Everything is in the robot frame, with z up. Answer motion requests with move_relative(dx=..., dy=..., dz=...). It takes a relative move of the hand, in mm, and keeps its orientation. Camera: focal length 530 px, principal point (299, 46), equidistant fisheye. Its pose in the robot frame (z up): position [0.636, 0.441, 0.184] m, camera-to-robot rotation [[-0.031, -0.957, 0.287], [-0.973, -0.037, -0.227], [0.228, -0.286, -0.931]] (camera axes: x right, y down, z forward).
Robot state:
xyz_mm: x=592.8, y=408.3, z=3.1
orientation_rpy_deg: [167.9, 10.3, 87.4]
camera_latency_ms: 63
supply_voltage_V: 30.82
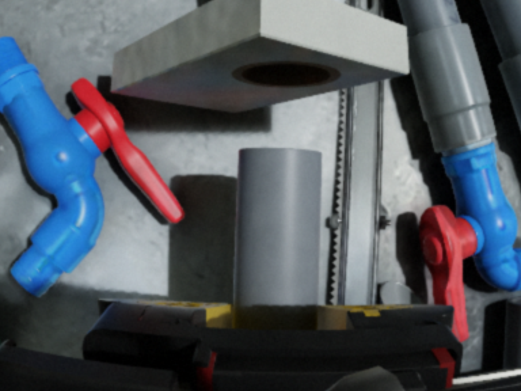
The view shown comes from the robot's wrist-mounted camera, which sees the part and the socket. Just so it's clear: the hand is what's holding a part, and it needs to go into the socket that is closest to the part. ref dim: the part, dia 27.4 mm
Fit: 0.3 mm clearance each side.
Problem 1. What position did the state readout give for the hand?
x=592.8, y=408.3, z=3.1
